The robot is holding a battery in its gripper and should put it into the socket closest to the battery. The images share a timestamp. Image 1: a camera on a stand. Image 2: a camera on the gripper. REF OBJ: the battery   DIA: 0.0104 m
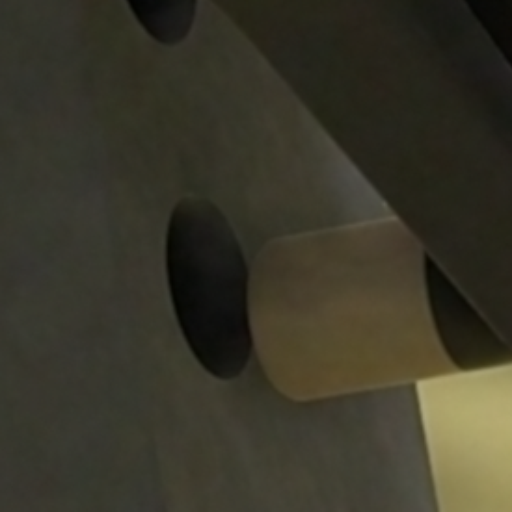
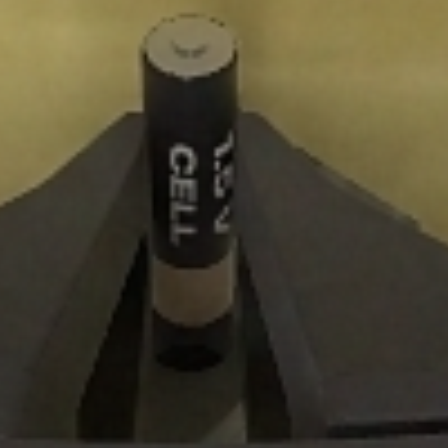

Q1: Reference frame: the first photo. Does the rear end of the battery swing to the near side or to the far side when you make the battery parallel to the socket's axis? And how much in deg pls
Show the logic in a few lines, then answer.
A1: If it were straight, the battery would be seen about 65° from end-on
It's seen about 67° from end-on
Its rear end leans 67 - 65 = 2° to the far side, so its leading end points to the near side
So: 2° to the near side

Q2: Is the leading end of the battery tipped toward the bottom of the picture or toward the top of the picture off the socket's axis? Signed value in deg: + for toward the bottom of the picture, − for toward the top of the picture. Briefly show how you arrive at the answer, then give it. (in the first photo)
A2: Leading end at (278, 321)
10 mm back along its center line: (424, 295)
If it were straight, that would be at (421, 290)
The difference has a component of 6.3 px toward the bottom of the picture
At about 16.0 px/mm, that's 6.3 / 16.0 = 0.4 mm
Its rear end leans asin(0.4 / 10) = 2° that way, so its leading end points toward the top of the picture
So: -2

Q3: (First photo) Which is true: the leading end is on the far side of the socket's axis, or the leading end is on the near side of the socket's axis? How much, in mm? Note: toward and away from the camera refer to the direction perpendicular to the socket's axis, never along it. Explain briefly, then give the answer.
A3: The first photo: leading end at (278, 321), socket at (210, 286)
The second photo: leading end at (191, 295), socket at (189, 332)
Let g be the gap along the axis, d the offset away from the first photo's camera, and s the offset downward in the first photo
s ≈ 3.0 mm
In the first photo it looks 3.7 mm out along the axis: 0.9 g + 0.43 d = 3.7
In the second photo it looks 0.3 mm across the axis (right is positive): -0.8 d + 0.6 s = 0.3
Solving: g = 3.2 mm, d = 1.9 mm
So: 1.9 mm to the far side
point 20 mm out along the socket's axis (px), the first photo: (497, 223)
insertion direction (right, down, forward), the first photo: [-0.91, 0.23, 0.36]
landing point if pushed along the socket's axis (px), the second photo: (191, 308)
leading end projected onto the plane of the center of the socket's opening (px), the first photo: (233, 331)

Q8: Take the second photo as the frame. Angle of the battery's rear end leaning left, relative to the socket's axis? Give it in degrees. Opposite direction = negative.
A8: 0
